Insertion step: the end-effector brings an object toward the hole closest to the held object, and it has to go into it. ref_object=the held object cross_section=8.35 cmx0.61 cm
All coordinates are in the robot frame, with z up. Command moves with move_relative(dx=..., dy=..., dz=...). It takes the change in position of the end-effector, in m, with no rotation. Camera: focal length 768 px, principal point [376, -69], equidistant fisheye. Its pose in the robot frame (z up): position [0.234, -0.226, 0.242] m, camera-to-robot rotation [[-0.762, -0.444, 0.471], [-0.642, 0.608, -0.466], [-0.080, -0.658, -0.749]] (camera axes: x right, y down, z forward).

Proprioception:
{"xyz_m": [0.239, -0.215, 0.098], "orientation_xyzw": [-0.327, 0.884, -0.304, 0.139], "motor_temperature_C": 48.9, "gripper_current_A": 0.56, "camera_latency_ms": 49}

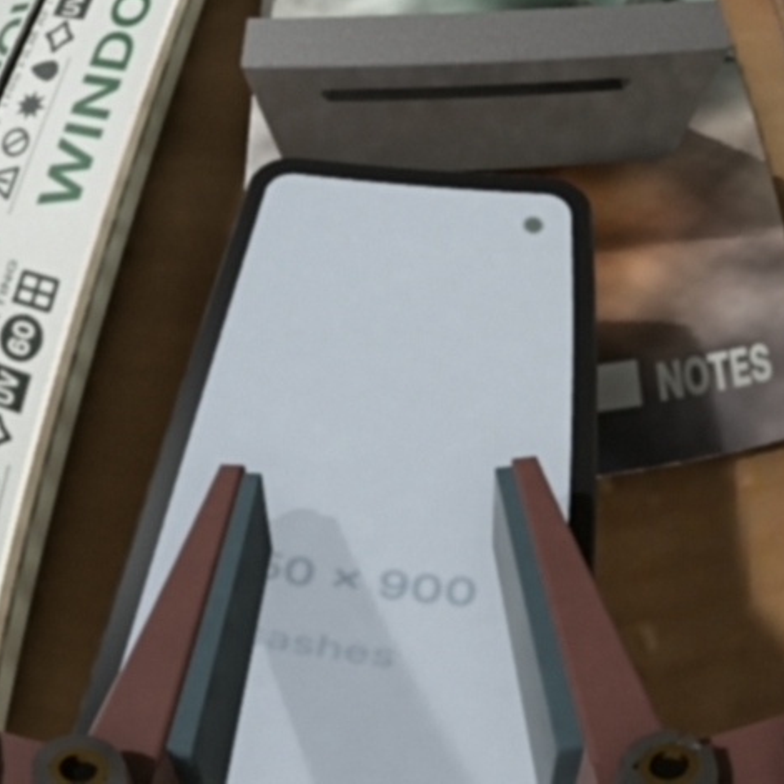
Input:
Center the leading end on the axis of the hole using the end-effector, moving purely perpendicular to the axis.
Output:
move_relative(dx=-0.012, dy=-0.010, dz=-0.004)
